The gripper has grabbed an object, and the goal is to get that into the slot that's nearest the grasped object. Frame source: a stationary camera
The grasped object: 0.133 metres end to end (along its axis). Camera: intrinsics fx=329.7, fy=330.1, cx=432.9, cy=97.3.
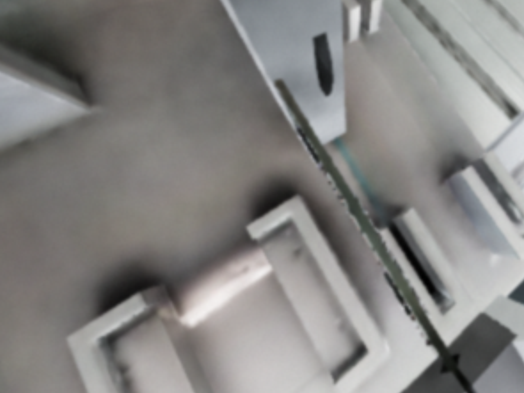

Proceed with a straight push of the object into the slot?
No. Move the object 11.0 mm right and 5.0 mm closer to the camera. Then guide it straight in.
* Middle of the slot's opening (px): [324, 70]
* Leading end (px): [289, 105]
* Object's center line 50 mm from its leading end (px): [405, 296]
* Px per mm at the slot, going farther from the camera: 1.8
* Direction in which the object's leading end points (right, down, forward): [-0.57, -0.81, 0.17]
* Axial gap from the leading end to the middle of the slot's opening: 1.5 mm
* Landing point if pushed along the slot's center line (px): [286, 100]
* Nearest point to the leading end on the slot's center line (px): [328, 75]
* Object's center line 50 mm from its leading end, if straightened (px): [405, 296]
